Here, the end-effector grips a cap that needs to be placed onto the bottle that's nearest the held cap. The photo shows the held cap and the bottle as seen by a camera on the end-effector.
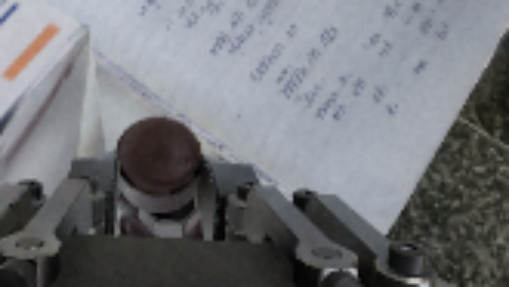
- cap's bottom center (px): [158, 173]
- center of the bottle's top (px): [171, 194]
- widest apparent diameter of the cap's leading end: 84 px
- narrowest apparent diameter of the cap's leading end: 77 px
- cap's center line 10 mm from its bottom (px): [159, 160]
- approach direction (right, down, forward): [-0.02, 0.57, 0.82]
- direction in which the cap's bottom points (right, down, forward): [-0.02, 0.57, 0.82]
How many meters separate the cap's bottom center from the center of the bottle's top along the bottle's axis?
Unclear from this far: about 0.0080 to 0.0330 m. A closer look would settle it.
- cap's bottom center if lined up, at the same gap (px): [172, 179]
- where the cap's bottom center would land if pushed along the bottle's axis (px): [157, 188]
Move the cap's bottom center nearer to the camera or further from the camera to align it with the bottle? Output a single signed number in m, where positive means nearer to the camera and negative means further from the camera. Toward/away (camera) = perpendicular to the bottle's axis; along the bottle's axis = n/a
0.0015
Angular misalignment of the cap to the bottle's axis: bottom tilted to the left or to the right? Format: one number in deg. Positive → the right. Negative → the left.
0
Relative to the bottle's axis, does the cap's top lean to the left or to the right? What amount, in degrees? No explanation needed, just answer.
0°
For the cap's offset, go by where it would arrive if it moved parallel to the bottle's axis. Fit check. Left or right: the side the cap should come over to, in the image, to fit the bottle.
Right
